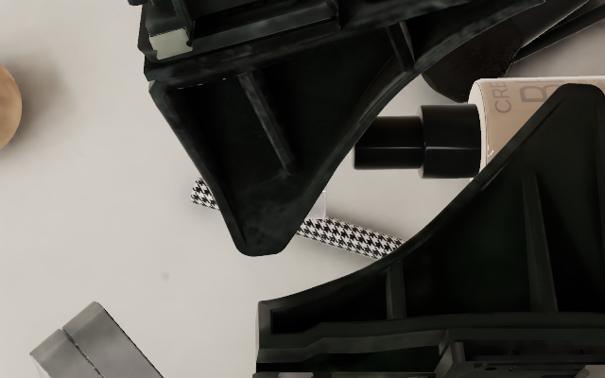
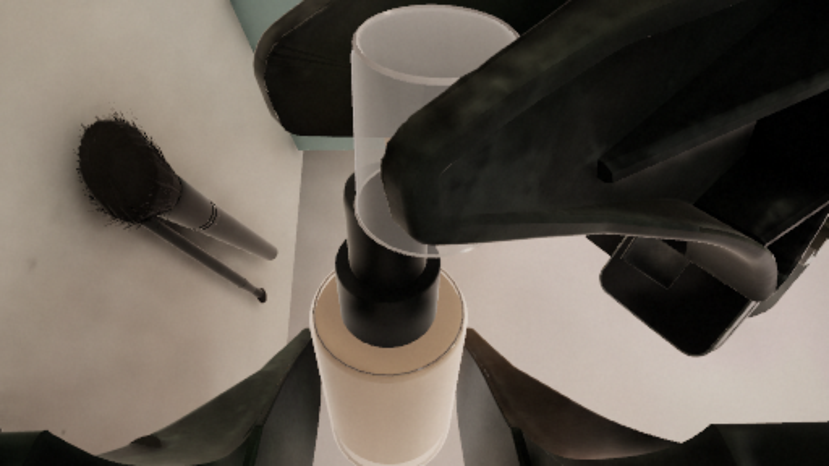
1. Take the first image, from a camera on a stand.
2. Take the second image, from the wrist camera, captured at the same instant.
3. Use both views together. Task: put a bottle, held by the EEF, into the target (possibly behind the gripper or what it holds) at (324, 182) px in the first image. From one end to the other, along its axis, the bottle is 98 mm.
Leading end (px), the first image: (351, 143)
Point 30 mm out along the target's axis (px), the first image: (426, 182)
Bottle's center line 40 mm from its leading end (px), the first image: (483, 140)
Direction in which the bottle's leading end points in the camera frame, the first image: [-1.00, 0.03, -0.05]
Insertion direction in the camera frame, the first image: [-1.00, -0.01, -0.04]
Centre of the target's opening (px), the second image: (428, 203)
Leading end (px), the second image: (386, 186)
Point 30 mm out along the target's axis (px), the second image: (422, 320)
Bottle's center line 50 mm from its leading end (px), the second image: (389, 335)
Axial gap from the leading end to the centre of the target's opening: 8.6 mm
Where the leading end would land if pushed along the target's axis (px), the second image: (385, 147)
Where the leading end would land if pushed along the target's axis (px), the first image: (322, 143)

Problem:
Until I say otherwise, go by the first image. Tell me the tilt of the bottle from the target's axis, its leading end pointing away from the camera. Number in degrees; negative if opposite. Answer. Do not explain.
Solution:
-1

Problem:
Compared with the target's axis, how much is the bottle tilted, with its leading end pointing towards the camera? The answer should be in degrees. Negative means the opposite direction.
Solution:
1

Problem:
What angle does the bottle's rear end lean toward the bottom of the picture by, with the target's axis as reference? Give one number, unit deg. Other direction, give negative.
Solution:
-2

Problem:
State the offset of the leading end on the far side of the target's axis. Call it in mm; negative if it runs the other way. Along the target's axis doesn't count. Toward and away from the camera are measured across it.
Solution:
11.1

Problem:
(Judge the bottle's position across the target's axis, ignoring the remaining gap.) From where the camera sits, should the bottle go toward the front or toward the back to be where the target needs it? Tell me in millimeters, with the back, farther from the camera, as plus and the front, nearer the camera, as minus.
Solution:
-11.1 mm

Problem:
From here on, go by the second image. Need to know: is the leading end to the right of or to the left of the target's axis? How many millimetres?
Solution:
Left, 7.1 mm

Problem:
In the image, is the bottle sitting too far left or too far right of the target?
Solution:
Left

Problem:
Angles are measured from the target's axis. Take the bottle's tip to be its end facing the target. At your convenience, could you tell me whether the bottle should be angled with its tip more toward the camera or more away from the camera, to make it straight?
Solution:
Away
